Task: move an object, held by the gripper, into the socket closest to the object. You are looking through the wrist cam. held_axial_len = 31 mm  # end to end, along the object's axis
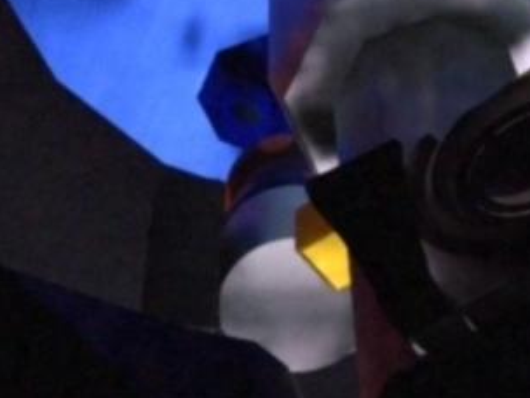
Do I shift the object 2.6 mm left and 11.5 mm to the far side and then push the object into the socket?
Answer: Not yet. That move goes the wrong way. Tilt the object's rear end 10° to the far side, pivoting on its leading end. Shift the object 2.6 mm left and 11.5 mm to the near side. Then guide it straight in.

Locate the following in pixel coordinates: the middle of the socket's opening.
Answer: (269, 97)

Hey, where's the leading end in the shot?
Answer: (289, 188)

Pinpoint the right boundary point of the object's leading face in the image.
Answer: (353, 187)

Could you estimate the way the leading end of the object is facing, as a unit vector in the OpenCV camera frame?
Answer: [-0.04, -0.43, 0.90]

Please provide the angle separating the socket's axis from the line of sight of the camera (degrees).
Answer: 31

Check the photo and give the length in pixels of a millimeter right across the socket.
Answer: 7.2

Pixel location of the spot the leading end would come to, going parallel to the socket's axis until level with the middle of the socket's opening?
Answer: (288, 165)

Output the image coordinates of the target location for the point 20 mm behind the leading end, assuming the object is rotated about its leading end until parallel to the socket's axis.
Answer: (291, 283)

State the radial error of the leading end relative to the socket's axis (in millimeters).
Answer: 11.8
